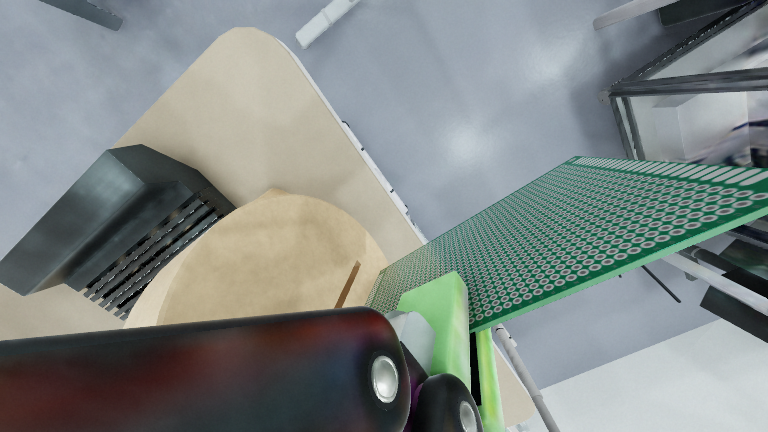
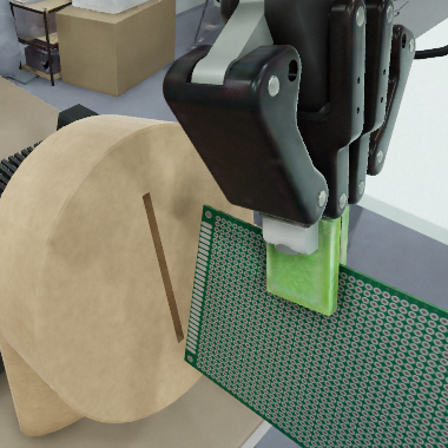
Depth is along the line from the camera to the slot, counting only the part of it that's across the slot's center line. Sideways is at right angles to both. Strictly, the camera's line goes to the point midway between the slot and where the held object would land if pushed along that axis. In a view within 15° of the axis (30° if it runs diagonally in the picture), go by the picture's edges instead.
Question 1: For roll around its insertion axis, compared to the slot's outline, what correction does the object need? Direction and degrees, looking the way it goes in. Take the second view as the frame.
Counterclockwise 13°
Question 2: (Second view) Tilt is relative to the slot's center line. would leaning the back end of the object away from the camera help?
no
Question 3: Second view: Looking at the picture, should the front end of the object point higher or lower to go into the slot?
lower
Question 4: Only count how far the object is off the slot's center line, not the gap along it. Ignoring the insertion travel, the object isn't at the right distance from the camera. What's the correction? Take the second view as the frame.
Move it farther from the camera.
